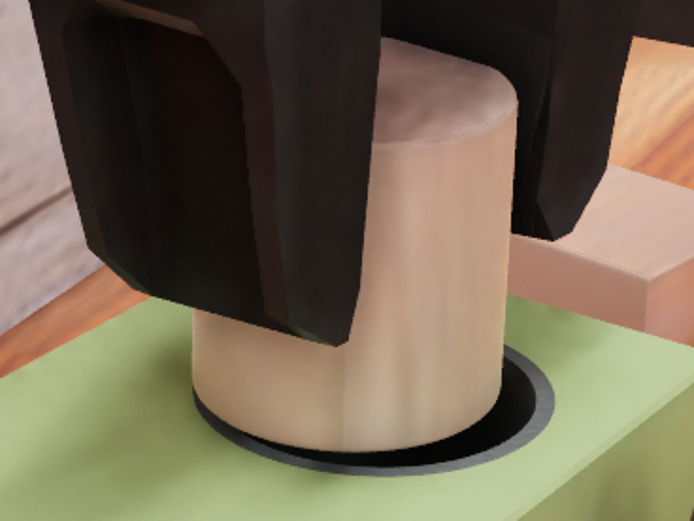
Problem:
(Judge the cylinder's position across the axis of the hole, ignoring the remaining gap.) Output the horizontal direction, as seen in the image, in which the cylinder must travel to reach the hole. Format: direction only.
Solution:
right
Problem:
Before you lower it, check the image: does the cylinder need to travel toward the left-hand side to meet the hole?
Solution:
No
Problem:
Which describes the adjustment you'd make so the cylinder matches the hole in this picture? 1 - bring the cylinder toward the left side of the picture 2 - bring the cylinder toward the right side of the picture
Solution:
2
